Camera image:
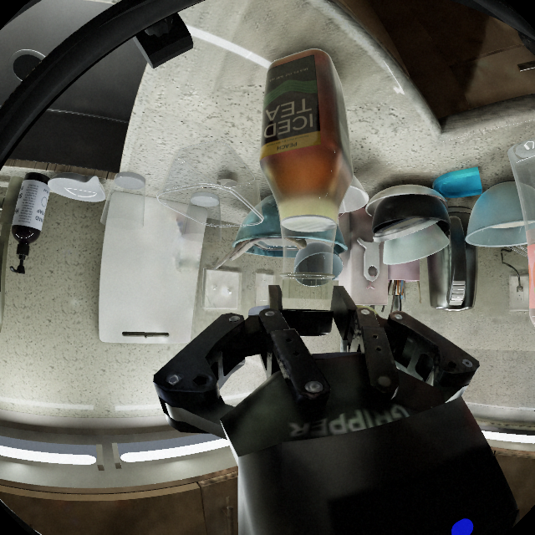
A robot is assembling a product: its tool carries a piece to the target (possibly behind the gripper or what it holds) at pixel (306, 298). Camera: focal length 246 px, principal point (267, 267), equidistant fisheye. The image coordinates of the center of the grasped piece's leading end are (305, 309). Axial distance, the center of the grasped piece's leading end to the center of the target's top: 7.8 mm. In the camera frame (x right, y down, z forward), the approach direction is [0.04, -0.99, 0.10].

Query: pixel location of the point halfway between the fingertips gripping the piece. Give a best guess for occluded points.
(304, 298)
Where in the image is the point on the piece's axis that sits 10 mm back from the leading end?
(304, 324)
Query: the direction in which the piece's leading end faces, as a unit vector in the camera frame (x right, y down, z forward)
[0.05, -0.99, 0.13]
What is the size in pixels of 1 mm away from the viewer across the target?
0.0
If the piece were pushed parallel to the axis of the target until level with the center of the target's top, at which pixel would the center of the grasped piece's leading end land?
(305, 298)
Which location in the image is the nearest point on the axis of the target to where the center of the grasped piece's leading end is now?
(305, 310)
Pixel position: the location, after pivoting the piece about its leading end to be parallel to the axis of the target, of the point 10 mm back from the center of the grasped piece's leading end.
(304, 324)
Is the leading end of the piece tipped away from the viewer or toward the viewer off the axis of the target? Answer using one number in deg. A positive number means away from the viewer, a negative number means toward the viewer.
2
